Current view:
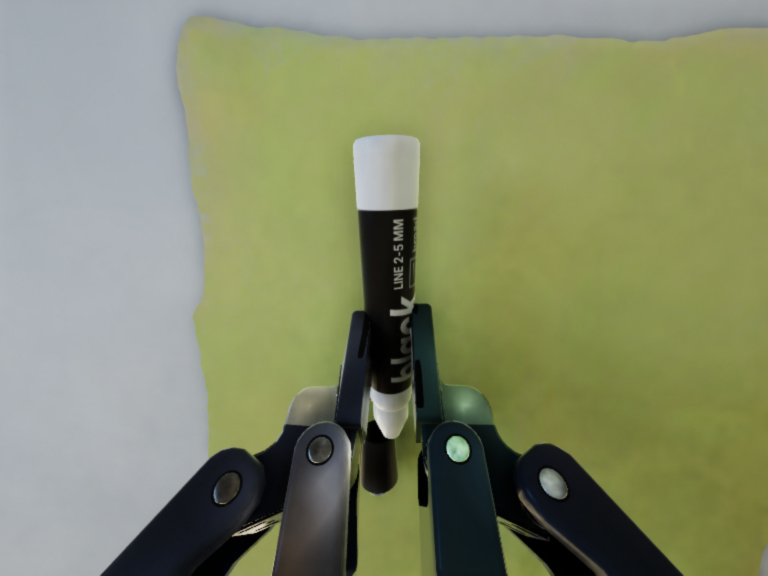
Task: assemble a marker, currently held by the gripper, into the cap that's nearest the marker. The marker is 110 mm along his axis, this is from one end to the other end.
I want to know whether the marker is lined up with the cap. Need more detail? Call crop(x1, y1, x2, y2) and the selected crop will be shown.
crop(320, 300, 510, 490)
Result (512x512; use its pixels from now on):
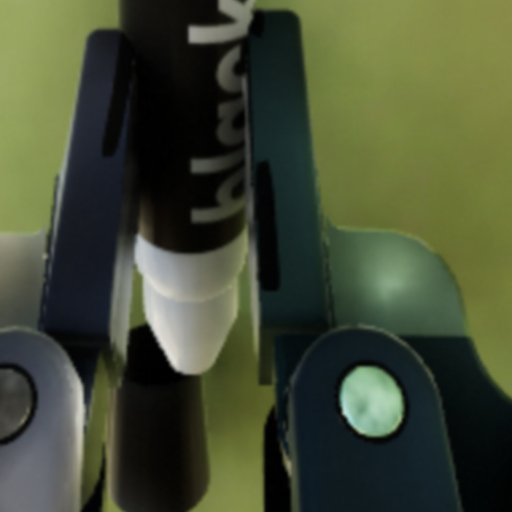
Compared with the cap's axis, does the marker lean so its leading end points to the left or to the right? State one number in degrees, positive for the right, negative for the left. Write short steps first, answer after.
Leading end at (191, 351)
50 mm back along its center line: (187, 81)
If it were straight, that would be at (190, 53)
The difference has a component of 5.0 px to the left
At about 7.09 px/mm, that's 5.0 / 7.09 = 0.7 mm
Its rear end leans asin(0.7 / 50) = 1° that way, so its leading end points to the right
Answer: 1
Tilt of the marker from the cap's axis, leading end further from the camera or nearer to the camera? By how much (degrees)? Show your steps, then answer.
If it were straight, the marker would be seen about 50° from end-on
It's seen about 39° from end-on
Its rear end leans 50 - 39 = 11° nearer to the camera, so its leading end points further from the camera
Answer: Further, 11°
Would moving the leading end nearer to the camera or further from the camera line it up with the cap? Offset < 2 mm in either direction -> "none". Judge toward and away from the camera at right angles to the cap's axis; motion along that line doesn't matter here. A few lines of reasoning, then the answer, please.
Leading end at (191, 351), cap at (155, 354)
Gap along the axis ≈ 5.1 mm
Pushed straight in, it lands at (191, 379)
Its miss has a component of 26.0 px nearer to the camera
Scale that way ≈ 4.54 px/mm
Offset = 26.0 / 4.54 = 5.7 mm
Answer: Further
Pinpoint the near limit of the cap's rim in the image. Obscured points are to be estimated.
(154, 388)
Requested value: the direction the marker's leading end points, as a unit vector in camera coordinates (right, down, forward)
[0.02, 0.93, 0.36]
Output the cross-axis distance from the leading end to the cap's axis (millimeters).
8.3 mm
